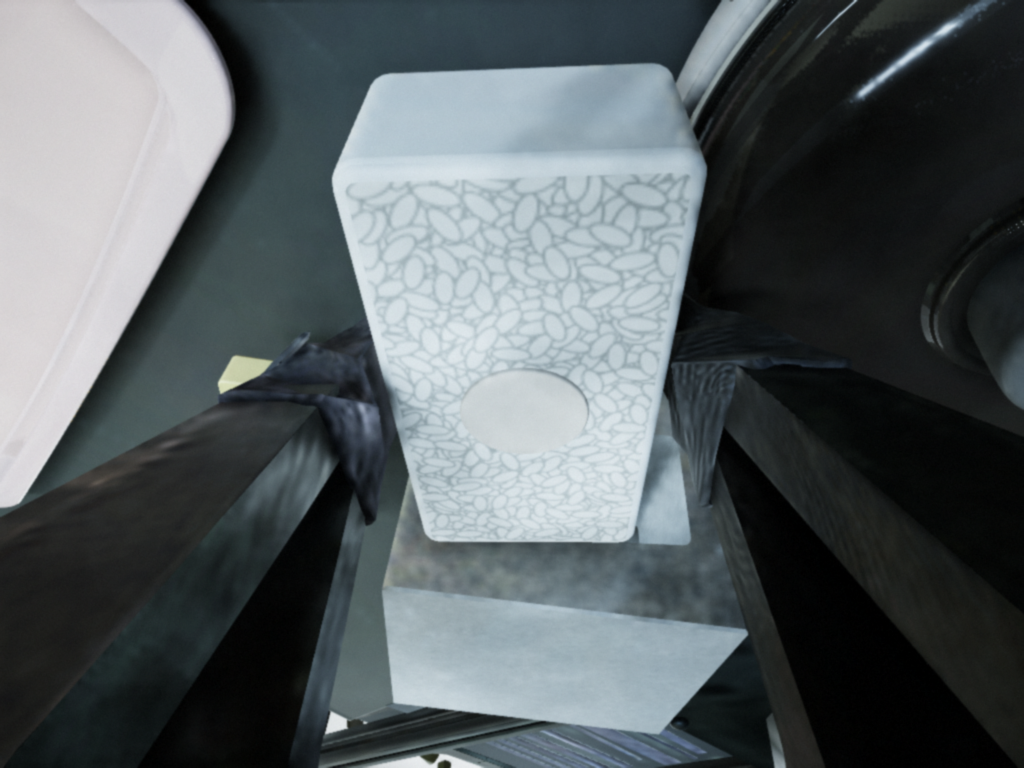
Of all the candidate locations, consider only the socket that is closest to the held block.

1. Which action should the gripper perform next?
Swing the held block's tail end 7.8° right and 3.2° away from the camera, pivoting on its leading end. Roll it 3.3° clockwise, as seen from its tail end. Shift the held block 0.0104 m right and 0.0148 m away from the camera. Then guide it straight in.
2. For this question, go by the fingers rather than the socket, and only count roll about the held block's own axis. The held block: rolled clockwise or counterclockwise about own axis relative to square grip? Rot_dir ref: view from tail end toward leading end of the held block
clockwise
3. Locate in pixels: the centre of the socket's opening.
[588, 477]
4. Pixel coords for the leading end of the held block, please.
[530, 489]
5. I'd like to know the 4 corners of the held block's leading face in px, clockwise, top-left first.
[442, 440], [619, 438], [632, 545], [429, 545]
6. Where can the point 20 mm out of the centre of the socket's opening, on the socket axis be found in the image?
[607, 415]
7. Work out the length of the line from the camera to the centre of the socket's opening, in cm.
13.7 cm
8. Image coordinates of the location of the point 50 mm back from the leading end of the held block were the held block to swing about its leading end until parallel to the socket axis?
[576, 267]
